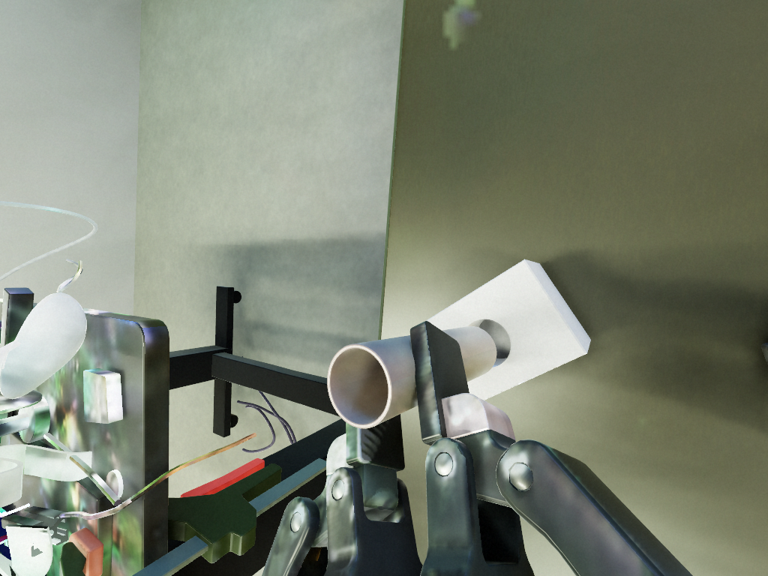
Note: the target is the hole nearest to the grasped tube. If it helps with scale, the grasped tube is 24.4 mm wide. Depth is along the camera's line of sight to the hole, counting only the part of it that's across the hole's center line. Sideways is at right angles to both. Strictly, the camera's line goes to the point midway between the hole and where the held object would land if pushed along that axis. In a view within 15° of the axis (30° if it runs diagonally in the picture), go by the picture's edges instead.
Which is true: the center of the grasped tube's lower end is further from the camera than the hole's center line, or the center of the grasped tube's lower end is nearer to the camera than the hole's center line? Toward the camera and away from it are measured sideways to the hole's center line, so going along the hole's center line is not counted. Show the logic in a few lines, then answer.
Leading end at [472, 351], hole at [485, 343]
Gap along the axis ≈ 18.5 mm
Pushed straight in, it lands at [483, 345]
Its miss has a component of 3.3 px further from the camera
Scale that way ≈ 1.81 px/mm
Offset = 3.3 / 1.81 = 1.8 mm
Final answer: further
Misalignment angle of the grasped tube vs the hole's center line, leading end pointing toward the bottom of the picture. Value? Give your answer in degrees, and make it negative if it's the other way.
+4
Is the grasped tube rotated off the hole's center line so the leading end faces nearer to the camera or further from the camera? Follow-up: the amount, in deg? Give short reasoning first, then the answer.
Leading end at [472, 351]
50 mm back along its center line: [422, 366]
If it were straight, that would be at [430, 372]
The difference has a component of 4.5 px further from the camera
At about 2.35 px/mm, that's 4.5 / 2.35 = 1.9 mm
Its rear end leans asin(1.9 / 50) = 2° that way, so its leading end points nearer to the camera
Final answer: nearer, 2°
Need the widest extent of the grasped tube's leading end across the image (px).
51 px
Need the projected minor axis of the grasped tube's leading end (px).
46 px
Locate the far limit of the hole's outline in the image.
[465, 353]
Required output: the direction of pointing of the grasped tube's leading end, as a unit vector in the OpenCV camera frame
[0.58, 0.03, 0.82]
